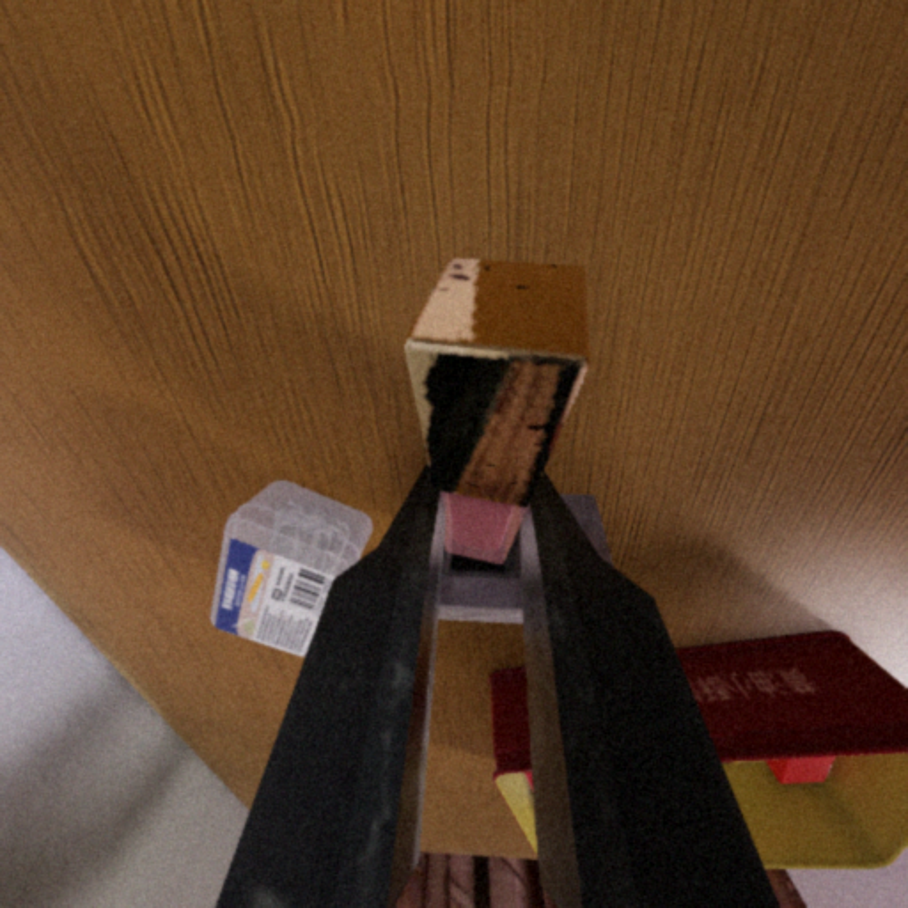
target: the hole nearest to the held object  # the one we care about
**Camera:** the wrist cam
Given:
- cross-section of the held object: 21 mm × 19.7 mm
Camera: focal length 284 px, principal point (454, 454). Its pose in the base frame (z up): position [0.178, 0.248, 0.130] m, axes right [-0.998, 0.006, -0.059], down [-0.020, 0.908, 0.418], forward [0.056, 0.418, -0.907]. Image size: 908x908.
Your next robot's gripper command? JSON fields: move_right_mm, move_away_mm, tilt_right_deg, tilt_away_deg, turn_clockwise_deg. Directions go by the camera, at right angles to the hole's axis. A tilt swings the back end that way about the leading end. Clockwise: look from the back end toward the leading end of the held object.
{"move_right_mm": 0.4, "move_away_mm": 0.0, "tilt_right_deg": 0, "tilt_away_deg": 1, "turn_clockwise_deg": -10}
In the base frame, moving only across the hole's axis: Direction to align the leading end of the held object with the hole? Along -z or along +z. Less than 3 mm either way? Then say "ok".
ok
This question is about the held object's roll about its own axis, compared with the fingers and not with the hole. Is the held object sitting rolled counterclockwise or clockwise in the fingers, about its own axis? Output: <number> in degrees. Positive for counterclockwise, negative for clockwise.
-10
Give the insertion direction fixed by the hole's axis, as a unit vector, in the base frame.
[-0.01, 0.87, -0.49]
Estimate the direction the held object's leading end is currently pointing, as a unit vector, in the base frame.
[0.00, 0.86, -0.51]
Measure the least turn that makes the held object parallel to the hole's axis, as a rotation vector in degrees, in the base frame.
[1, 0, 0]
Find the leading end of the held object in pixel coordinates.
(479, 529)
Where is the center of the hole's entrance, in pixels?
(479, 535)
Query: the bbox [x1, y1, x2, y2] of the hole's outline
[445, 504, 514, 572]
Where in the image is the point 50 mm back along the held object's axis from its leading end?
(488, 446)
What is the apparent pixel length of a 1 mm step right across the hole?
2.7
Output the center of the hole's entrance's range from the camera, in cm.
11.1 cm
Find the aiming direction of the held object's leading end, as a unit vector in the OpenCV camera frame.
[0.03, 0.57, 0.82]
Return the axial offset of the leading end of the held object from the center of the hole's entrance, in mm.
6.5 mm
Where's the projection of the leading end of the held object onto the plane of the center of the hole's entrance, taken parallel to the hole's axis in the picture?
(478, 535)
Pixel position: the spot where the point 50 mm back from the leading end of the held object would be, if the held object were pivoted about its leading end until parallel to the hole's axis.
(486, 441)
